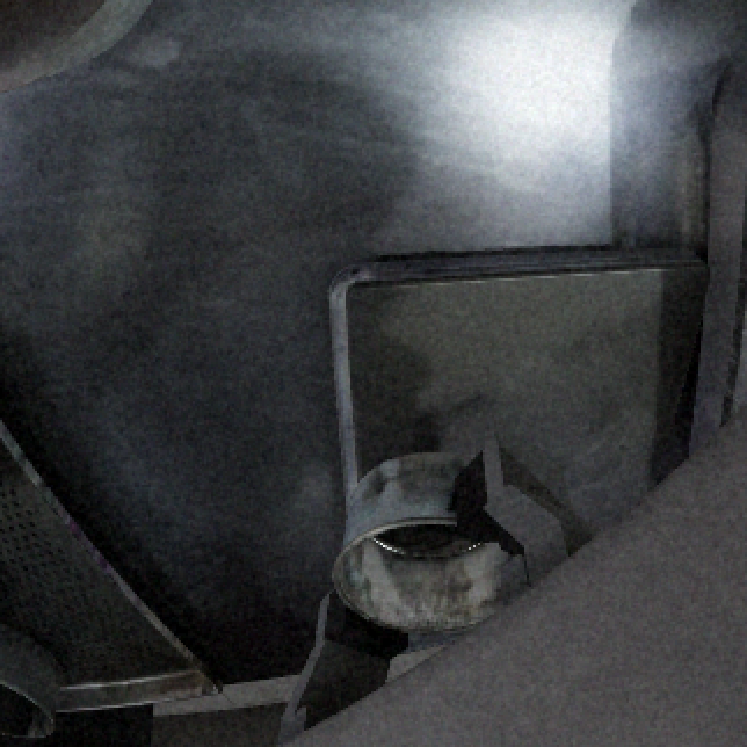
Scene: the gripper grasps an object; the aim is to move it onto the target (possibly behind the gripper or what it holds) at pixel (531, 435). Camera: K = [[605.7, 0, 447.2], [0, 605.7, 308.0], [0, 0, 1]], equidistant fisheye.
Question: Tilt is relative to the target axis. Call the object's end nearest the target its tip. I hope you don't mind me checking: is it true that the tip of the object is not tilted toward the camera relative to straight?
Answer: Yes
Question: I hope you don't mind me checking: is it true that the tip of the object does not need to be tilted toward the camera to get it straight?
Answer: No
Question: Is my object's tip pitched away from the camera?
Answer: Yes.
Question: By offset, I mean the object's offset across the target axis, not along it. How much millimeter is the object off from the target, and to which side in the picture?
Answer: 31.9 mm to the left
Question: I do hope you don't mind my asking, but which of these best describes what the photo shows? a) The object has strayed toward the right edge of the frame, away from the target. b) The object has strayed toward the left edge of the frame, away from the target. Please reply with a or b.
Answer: b
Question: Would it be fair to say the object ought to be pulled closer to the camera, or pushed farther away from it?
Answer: pushed
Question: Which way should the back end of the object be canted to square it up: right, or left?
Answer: It should be canted right.
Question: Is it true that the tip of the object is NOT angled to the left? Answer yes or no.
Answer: yes
